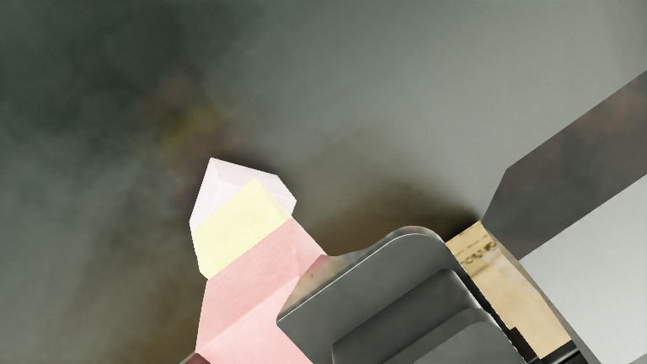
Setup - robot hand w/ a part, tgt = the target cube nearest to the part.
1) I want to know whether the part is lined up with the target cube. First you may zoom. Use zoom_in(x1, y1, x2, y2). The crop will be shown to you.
zoom_in(100, 84, 380, 364)
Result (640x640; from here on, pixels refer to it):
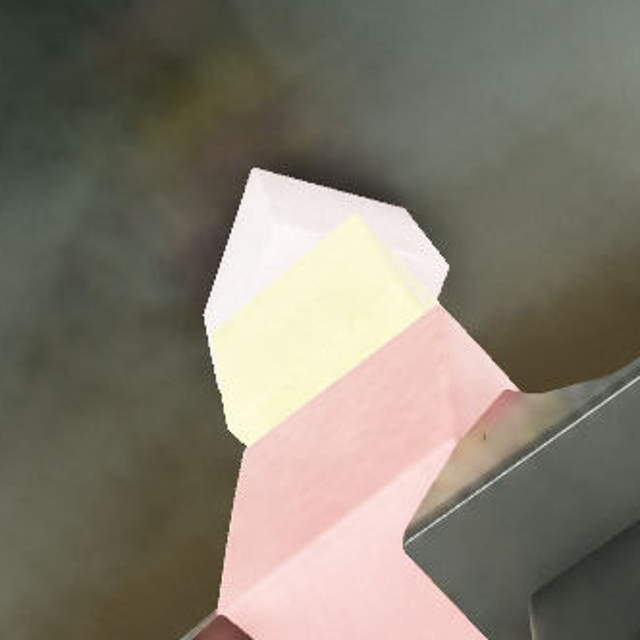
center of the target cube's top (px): [381, 424]
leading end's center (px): [421, 457]
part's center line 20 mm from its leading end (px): [429, 544]
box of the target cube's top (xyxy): [223, 281, 524, 555]
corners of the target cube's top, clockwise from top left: [223, 429], [399, 281], [524, 418], [364, 555]
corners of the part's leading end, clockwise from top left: [242, 447], [438, 297], [591, 466], [406, 599]
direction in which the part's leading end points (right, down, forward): [-0.12, -0.36, 0.92]
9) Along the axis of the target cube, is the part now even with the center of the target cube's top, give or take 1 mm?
no
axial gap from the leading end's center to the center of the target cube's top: 0.019 m
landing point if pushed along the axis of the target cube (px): [391, 394]
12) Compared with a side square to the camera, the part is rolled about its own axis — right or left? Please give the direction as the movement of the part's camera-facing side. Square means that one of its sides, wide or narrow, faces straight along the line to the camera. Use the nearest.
left
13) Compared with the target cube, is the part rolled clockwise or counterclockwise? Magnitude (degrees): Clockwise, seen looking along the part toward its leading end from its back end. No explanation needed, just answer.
1° counterclockwise
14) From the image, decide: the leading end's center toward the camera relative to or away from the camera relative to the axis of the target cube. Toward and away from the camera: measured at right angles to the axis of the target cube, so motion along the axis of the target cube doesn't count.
toward
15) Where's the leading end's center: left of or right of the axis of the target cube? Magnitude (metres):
0.003 m right
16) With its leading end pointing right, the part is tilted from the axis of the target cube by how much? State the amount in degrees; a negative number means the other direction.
+11
